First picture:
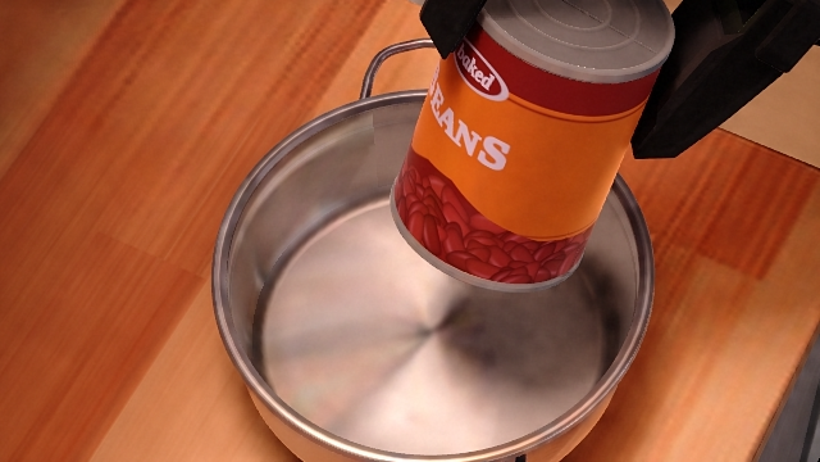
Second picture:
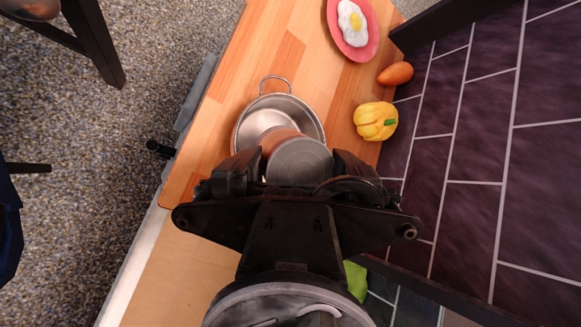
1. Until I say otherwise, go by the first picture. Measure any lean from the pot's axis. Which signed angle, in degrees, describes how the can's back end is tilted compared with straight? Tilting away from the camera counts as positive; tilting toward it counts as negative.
+17°

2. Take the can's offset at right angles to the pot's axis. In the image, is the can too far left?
No

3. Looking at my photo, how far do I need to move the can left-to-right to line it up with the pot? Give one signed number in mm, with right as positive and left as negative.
-12.0 mm

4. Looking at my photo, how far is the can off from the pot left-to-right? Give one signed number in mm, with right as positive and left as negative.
+12.0 mm

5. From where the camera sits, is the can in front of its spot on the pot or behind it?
behind

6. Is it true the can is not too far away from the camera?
No

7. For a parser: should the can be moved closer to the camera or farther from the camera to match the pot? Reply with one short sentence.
It should be moved closer to the camera.

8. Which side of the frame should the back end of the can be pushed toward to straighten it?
Left
